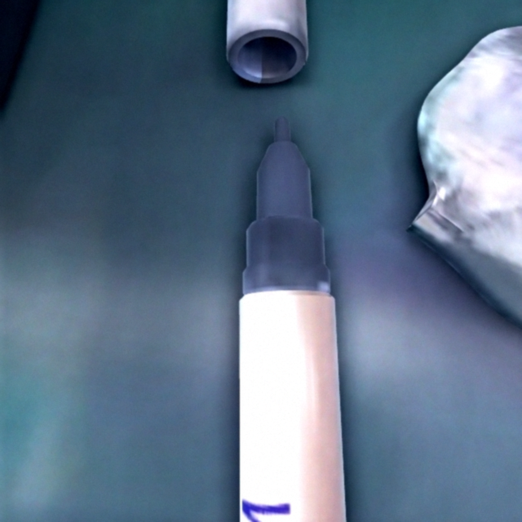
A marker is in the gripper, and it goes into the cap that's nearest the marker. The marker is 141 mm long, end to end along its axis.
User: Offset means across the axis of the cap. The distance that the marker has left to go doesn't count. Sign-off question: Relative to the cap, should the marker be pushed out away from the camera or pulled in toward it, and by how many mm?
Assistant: In toward the camera, 2.1 mm

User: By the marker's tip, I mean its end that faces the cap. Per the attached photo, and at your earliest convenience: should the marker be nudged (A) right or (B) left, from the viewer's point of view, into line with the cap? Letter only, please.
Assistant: B

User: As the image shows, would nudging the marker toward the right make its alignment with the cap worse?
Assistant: Yes

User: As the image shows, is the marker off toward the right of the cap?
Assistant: Yes
